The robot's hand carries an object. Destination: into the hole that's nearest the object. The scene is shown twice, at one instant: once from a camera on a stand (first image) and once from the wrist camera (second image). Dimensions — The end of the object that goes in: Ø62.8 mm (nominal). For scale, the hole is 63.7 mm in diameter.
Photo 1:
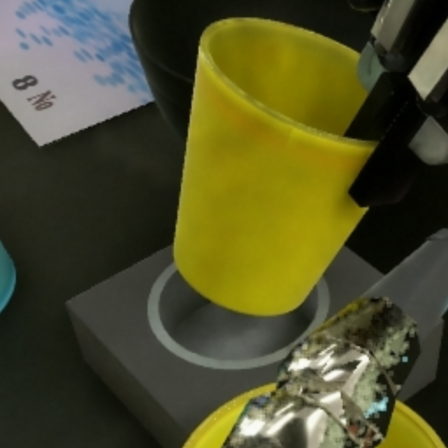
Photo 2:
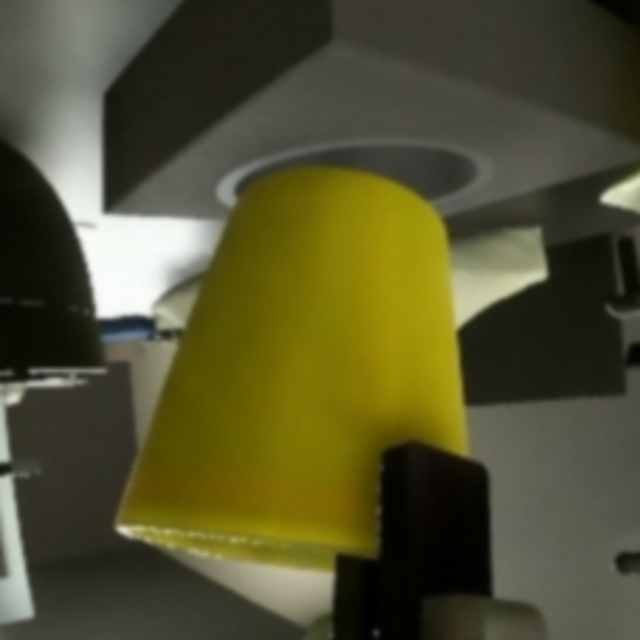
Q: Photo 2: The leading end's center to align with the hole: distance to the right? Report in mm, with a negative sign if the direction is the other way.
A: 5.4

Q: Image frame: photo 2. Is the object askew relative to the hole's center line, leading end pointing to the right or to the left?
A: Right

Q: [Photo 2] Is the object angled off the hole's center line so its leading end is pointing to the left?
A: No

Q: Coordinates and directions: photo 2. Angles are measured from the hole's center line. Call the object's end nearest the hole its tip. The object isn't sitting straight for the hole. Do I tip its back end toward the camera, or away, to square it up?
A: Away

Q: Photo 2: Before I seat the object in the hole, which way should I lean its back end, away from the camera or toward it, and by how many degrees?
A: Away from the camera, by 20 degrees.
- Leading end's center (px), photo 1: (240, 270)
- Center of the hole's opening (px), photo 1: (238, 299)
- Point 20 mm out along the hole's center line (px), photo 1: (234, 262)
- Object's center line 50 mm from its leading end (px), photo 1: (283, 161)
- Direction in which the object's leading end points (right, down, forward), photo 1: [-0.34, 0.69, 0.64]
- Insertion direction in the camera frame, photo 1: [0.03, 0.64, 0.77]
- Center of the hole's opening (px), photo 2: (356, 185)
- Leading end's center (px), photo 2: (339, 227)
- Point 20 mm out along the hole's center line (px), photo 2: (363, 260)
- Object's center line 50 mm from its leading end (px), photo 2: (312, 416)
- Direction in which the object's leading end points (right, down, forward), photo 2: [0.09, -0.91, 0.40]
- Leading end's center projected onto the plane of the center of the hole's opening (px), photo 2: (335, 186)
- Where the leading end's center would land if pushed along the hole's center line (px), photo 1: (243, 290)
